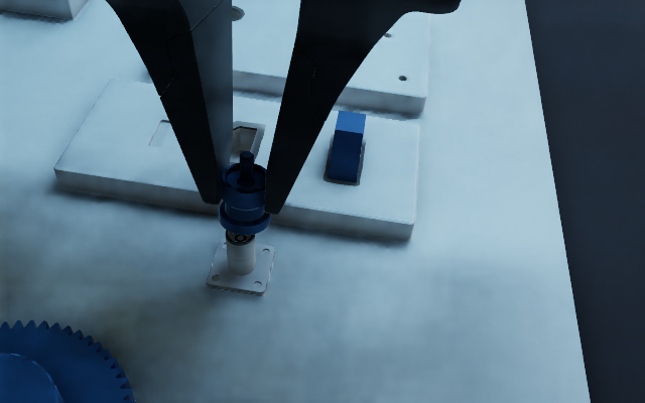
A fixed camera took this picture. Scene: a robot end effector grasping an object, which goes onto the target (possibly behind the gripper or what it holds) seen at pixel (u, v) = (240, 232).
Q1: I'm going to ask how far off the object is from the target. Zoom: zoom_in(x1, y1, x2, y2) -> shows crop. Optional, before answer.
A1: zoom_in(160, 120, 320, 280)
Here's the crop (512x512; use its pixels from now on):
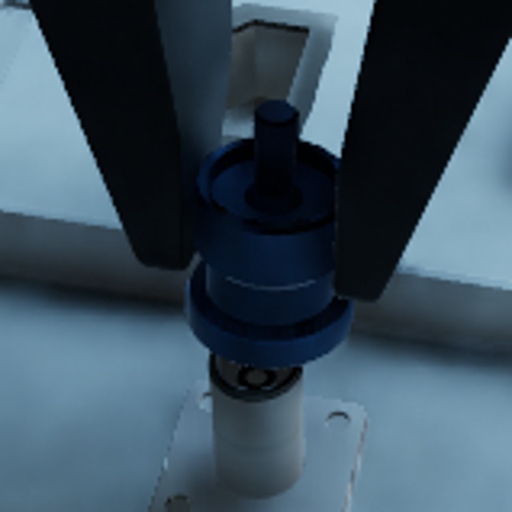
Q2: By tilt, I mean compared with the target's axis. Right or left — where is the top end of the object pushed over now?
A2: It is pushed over to the right.
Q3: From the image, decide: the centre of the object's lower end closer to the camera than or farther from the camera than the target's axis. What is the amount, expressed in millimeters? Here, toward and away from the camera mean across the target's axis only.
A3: farther, 3.6 mm
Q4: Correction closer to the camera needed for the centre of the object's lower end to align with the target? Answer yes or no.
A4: yes
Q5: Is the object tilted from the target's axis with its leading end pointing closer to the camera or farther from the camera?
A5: closer
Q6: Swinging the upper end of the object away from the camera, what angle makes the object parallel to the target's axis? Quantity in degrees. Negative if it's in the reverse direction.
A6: -7
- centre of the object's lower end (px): x=270, y=315
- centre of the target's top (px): x=255, y=360
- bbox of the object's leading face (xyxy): [186, 261, 353, 372]
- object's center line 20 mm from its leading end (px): x=275, y=134
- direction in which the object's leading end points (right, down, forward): [-0.10, 0.76, 0.64]
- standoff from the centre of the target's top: 1.9 mm
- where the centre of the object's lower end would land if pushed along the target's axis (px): x=270, y=329
